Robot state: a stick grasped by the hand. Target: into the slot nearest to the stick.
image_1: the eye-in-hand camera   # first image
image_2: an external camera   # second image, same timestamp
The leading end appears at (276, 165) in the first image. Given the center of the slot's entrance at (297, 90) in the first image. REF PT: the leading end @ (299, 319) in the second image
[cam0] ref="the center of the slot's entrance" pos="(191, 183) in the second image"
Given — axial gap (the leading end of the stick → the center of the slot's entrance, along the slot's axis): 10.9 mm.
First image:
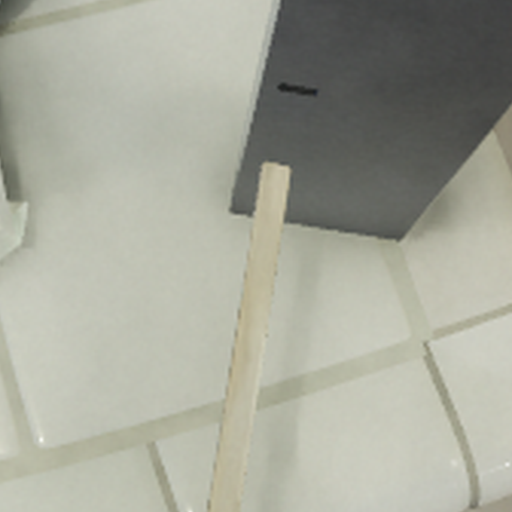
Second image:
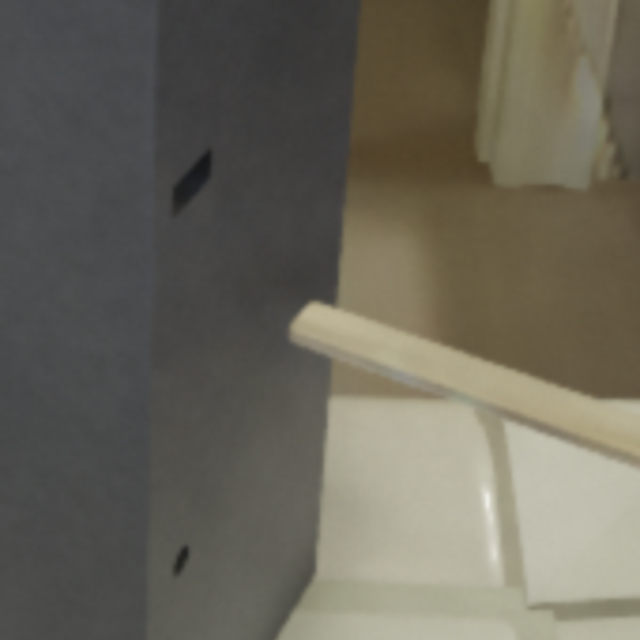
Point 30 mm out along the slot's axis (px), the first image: (272, 258)
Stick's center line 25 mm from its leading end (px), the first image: (253, 304)
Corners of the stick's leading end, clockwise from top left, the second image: (313, 298), (311, 311), (284, 341), (286, 328)
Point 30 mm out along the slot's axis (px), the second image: (539, 302)
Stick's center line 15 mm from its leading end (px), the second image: (470, 386)
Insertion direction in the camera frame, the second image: [-0.88, -0.24, 0.41]
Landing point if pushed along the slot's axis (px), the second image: (183, 277)
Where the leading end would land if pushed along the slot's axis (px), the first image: (285, 108)
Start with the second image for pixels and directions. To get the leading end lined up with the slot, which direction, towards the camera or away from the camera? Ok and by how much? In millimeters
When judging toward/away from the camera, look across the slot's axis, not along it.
5.1 mm towards
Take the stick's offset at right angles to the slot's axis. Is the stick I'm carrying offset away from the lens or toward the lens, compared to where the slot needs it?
It's offset away from the lens.
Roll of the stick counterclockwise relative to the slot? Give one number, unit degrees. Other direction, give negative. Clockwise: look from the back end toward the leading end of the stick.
-7
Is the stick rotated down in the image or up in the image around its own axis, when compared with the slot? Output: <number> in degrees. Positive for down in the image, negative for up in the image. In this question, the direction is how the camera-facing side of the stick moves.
-7
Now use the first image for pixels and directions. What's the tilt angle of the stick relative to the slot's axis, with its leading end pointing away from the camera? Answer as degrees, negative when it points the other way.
-1
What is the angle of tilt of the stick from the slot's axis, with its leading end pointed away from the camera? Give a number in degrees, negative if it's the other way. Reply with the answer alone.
-1
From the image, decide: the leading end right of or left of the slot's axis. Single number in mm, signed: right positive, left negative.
-1.7
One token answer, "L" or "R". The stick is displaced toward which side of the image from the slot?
L
